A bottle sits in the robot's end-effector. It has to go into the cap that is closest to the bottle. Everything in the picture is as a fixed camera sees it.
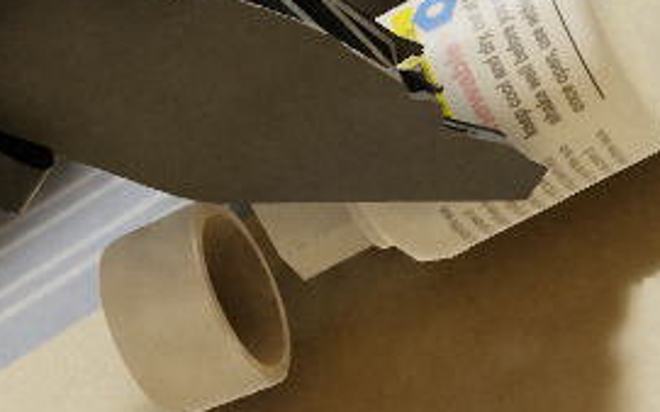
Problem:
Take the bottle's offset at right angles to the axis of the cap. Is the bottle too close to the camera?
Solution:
No.

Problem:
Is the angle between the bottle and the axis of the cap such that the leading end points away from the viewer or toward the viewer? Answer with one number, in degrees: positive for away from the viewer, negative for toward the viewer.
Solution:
-6

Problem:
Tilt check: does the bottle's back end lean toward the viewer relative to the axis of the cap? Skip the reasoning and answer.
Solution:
No

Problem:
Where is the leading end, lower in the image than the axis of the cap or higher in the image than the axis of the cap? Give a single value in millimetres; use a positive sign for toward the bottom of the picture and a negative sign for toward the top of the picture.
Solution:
-7.1

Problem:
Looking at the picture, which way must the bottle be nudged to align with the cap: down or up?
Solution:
Down

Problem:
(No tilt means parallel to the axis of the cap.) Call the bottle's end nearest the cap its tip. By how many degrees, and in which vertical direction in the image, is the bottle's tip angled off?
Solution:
5° down

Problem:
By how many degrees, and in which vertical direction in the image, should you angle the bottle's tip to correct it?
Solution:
5° up

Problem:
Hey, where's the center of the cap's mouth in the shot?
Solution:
[243, 289]

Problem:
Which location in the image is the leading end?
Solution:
[272, 210]

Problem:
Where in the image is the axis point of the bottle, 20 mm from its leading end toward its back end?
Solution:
[422, 132]

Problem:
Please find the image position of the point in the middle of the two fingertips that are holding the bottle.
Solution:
[523, 117]

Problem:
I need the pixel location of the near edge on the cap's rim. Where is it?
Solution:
[217, 300]

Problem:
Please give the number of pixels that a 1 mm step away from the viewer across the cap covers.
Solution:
2.9

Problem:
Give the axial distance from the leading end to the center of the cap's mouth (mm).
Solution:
5.7

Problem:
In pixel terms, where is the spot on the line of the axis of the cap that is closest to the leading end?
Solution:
[286, 271]

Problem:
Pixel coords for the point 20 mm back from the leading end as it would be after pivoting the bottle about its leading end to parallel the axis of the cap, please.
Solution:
[424, 146]

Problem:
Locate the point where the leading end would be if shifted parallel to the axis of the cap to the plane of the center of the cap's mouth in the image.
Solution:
[229, 229]

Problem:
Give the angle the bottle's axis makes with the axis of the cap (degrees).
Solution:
8
